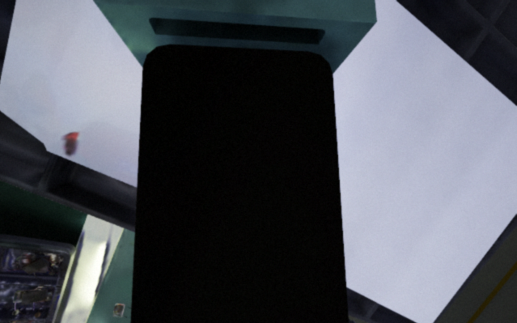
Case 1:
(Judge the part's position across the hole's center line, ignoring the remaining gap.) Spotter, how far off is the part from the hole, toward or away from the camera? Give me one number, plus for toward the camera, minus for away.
+4.9 mm
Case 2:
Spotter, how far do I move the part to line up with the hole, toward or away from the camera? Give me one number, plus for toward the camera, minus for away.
-4.9 mm
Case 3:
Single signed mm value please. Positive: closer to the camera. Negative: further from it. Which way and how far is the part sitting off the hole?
4.9
